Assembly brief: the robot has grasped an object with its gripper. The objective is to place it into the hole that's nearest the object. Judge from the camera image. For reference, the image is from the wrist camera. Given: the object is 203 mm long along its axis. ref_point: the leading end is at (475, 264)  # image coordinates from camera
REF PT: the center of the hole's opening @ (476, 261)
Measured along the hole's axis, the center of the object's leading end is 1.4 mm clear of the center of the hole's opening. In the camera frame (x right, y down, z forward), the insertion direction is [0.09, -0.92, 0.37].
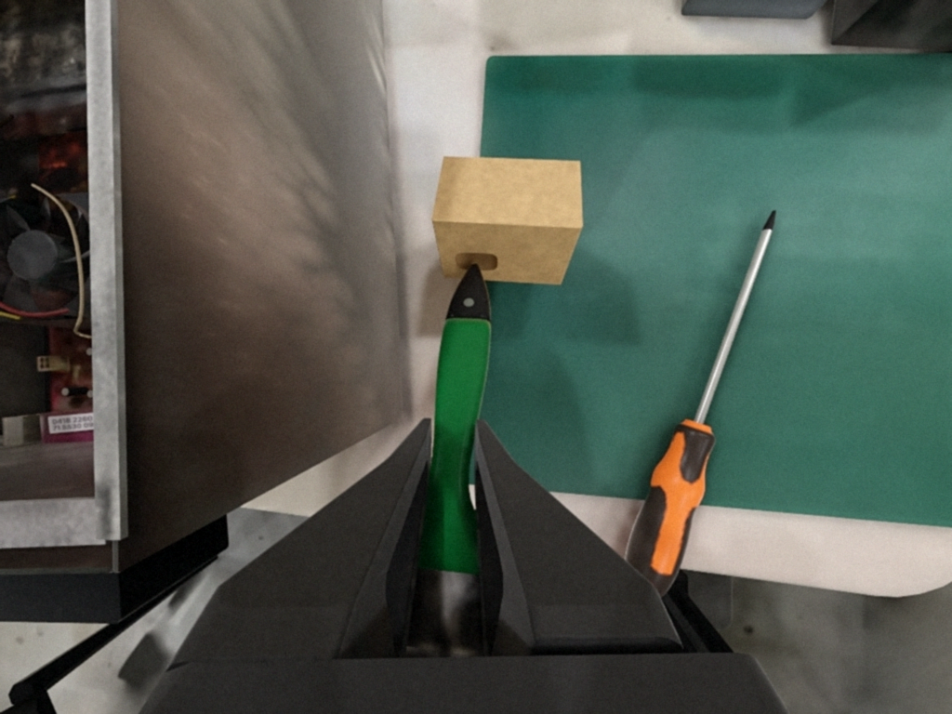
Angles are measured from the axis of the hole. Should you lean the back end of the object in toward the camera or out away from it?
away
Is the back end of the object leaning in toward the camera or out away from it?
toward
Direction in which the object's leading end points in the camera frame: [0.09, -0.88, 0.48]
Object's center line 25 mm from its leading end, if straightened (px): (470, 306)
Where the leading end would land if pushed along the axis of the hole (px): (475, 262)
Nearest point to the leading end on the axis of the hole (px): (476, 264)
